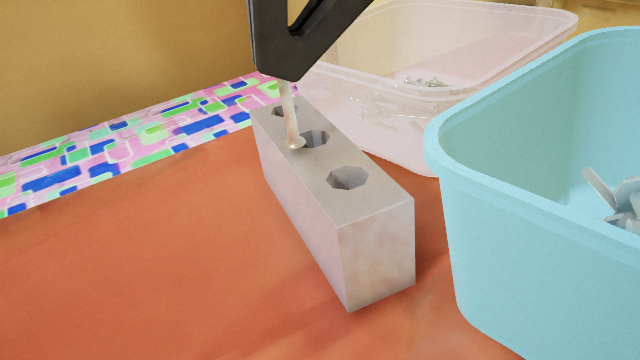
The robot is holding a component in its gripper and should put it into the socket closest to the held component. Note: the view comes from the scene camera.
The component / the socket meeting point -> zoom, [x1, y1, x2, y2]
[250, 60, 390, 200]
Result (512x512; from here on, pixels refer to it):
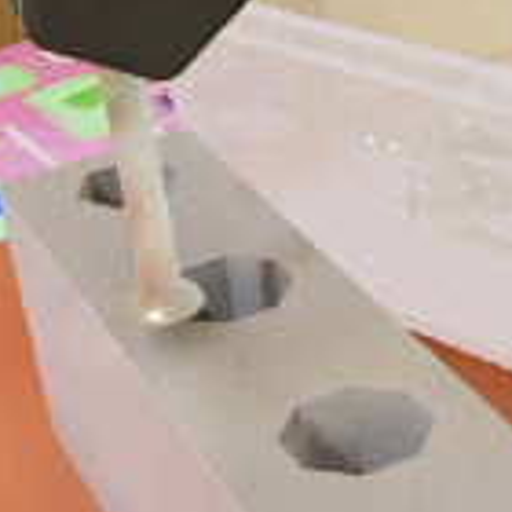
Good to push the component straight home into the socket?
No. Shift the component 6.3 mm right and 6.7 mm away from the camera. Then slide it straight in.
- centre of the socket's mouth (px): (225, 288)
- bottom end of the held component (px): (167, 313)
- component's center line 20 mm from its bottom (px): (131, 128)
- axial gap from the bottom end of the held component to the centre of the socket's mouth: 2.0 mm
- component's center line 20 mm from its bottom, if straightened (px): (133, 129)
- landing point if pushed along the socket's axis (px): (170, 330)
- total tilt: 1 deg
